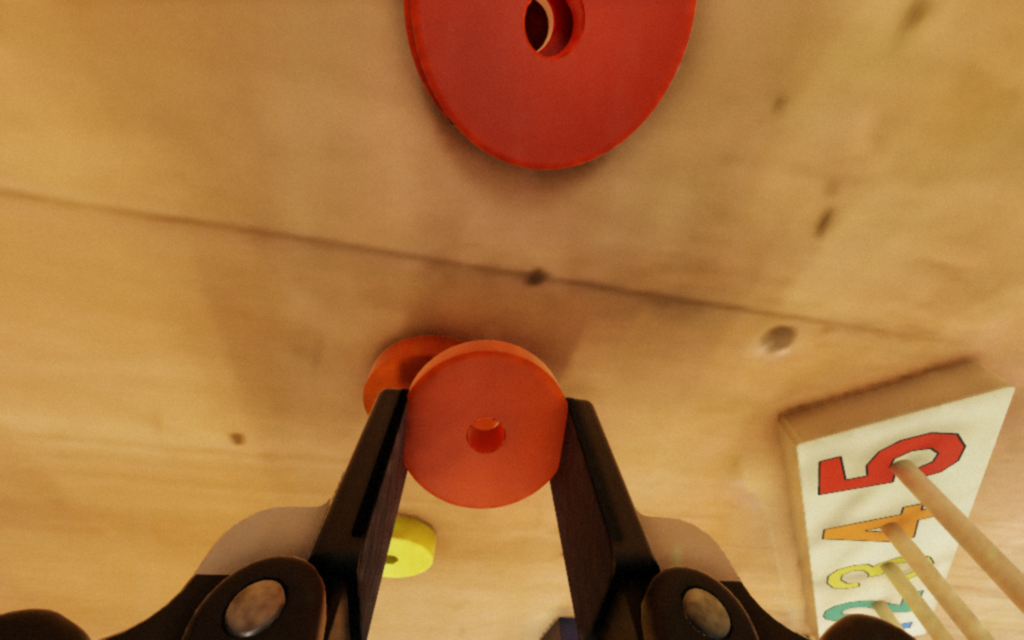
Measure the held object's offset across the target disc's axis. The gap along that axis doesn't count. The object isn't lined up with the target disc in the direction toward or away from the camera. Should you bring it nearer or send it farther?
Farther
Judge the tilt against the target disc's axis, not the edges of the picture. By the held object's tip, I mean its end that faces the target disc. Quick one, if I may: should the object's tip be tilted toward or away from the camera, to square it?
Toward
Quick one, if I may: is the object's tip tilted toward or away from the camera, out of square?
Away
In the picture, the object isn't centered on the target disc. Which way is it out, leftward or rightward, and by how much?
Rightward, 13.2 mm
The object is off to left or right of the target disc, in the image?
Right
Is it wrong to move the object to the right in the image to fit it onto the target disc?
Yes
